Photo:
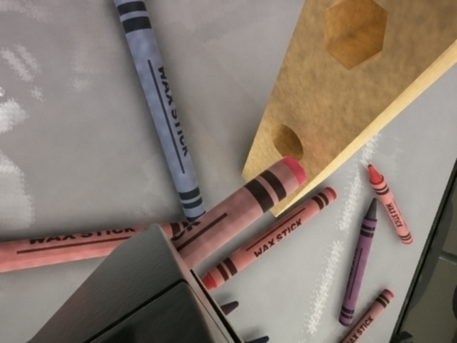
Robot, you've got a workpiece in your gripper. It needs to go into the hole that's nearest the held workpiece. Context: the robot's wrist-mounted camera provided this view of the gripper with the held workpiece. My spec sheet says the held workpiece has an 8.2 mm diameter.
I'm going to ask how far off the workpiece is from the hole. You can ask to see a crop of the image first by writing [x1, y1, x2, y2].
[130, 40, 400, 310]
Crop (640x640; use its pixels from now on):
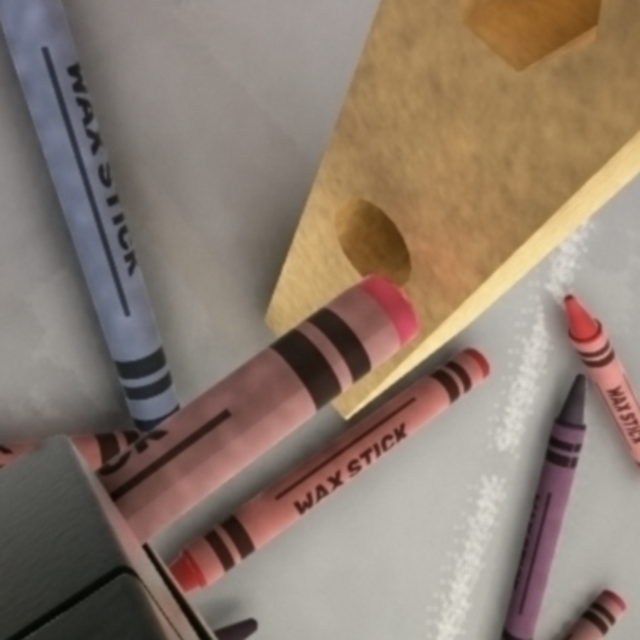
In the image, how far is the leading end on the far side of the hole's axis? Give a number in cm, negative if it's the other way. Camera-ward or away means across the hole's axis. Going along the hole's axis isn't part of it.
-0.7
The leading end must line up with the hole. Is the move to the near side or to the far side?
far side
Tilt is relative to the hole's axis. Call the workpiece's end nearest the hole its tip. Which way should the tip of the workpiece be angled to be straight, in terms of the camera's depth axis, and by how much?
Away from the camera, 9°
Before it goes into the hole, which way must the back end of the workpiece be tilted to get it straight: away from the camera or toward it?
The back end must be tilted 9° toward the camera.
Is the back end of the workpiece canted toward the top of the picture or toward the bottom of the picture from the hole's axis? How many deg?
down, 1°
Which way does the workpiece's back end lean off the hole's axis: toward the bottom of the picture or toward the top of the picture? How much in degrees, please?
down, 1°
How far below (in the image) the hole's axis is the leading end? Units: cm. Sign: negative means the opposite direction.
+0.7
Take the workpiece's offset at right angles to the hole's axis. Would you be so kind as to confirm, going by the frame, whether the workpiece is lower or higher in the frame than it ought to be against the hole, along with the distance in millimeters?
Lower, 7 mm
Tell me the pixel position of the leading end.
(394,303)
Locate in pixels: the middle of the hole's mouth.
(370,245)
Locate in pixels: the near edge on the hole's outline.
(395,225)
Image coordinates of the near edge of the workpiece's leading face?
(408,296)
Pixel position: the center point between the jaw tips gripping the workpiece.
(41,516)
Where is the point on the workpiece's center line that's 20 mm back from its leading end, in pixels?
(242,415)
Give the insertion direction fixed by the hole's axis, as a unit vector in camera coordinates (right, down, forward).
[0.79, -0.51, 0.33]
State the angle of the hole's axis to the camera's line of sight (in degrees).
57°
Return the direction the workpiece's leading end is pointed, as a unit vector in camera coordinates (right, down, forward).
[0.81, -0.56, 0.18]
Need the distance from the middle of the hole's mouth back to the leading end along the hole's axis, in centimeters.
0.6 cm
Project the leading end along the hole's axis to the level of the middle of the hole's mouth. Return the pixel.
(434,274)
